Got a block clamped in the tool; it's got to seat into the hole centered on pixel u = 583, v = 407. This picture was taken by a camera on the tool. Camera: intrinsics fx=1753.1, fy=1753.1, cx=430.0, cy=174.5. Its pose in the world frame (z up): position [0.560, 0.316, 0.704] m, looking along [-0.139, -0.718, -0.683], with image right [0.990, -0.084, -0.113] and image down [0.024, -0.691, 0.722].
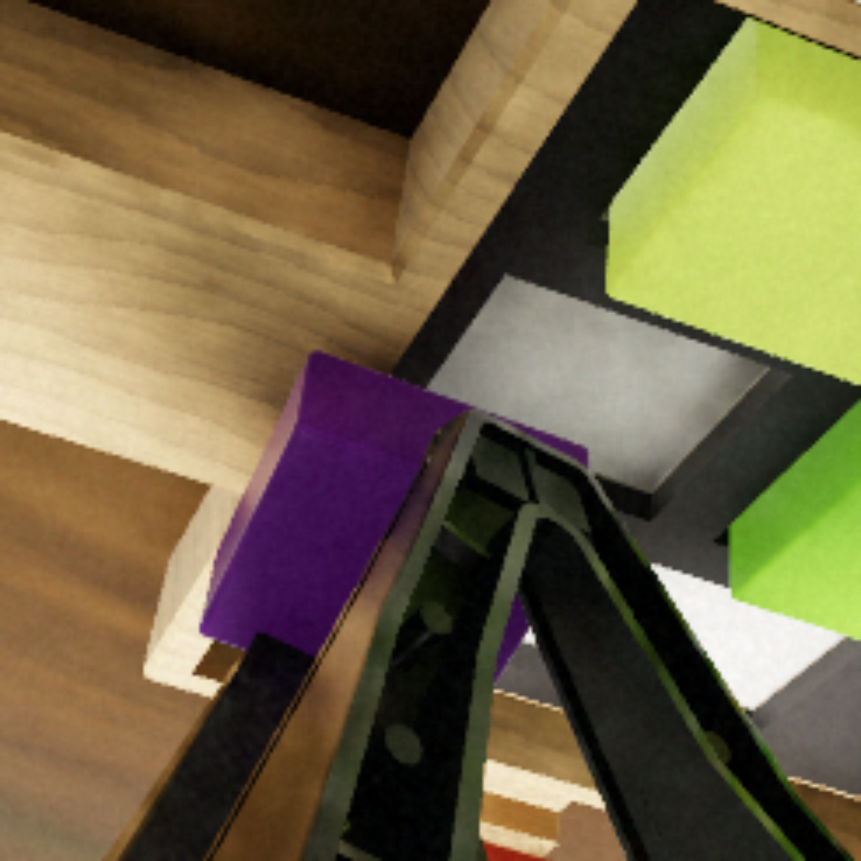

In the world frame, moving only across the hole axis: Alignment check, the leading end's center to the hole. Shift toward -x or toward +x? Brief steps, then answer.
Move to the right ≈ 16.7 mm, along [0.99, -0.12, 0.00]
Move away from the viewer ≈ 0.9 mm, along [-0.12, -0.99, 0.00]
x: 16.7 × 0.99 + 0.9 × -0.12 = 16.4 mm
Answer: +x
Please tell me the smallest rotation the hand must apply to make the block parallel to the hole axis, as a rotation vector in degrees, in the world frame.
[15, -4, 0]
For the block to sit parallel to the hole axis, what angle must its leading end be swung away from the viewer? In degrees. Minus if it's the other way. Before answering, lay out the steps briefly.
Leading end at (398, 499)
10 mm back along its center line: (390, 576)
If it were straight, that would be at (384, 594)
The difference has a component of 15.4 px toward the viewer
At about 5.77 px/mm, that's 15.4 / 5.77 = 2.7 mm
Its back end leans asin(2.7 / 10) = 16° that way, so its leading end points away from the viewer
Answer: -16
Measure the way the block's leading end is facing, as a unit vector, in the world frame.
[-0.08, -0.26, -0.96]
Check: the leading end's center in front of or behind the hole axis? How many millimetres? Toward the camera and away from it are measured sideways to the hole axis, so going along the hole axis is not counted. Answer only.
0.9 mm in front
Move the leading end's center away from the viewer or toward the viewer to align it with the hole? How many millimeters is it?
0.9 mm away
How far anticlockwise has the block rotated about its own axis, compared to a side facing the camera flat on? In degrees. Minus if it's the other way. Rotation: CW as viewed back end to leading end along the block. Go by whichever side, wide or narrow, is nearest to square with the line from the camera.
-17
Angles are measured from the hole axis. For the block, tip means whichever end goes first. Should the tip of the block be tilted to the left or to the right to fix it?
The tip should be tilted to the right.
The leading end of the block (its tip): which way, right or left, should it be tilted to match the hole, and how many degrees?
Right, 3°
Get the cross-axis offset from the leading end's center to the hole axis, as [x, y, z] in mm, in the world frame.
[16.5, -2.8, 0.0]
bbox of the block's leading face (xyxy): [214, 344, 592, 639]
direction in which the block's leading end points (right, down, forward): [0.06, -0.52, 0.85]
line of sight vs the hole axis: 54°
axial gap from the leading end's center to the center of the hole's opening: 13.5 mm
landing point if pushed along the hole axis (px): (415, 383)
